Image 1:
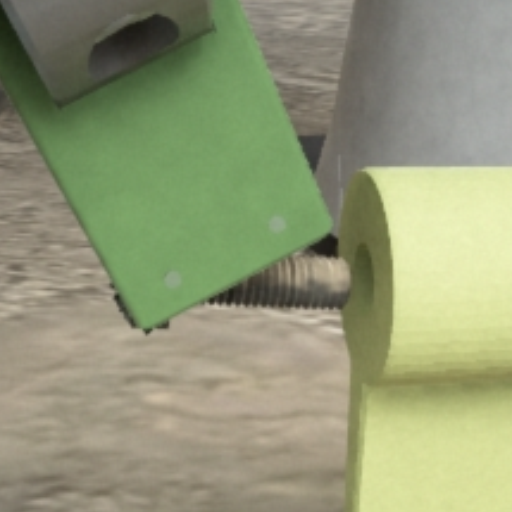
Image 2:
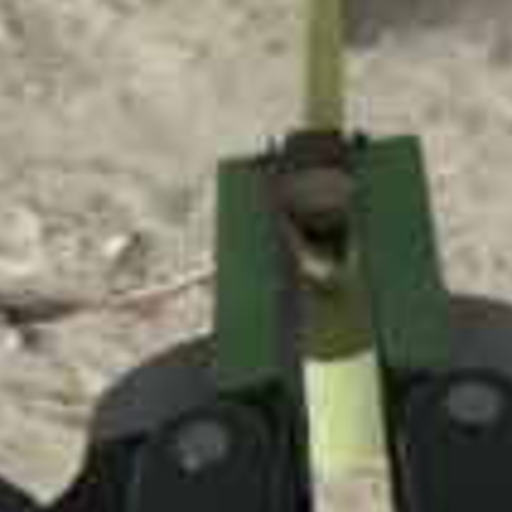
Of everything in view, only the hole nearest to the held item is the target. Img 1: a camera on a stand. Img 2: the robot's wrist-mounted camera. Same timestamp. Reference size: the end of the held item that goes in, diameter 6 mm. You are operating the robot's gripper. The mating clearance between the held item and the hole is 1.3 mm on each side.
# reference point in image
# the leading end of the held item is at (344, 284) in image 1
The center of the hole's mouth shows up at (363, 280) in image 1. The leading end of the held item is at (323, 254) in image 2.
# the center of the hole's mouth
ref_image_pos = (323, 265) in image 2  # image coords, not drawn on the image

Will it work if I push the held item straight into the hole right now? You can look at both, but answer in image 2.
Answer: No. Swing the held item's rear end 5° away from the camera, pivoting on its leading end. Then slide it straight in.
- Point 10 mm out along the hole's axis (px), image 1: (278, 283)
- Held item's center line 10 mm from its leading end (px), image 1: (259, 280)
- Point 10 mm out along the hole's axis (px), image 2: (321, 227)
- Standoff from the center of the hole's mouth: 2 mm
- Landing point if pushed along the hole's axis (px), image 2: (324, 262)
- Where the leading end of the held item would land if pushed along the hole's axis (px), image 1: (363, 283)
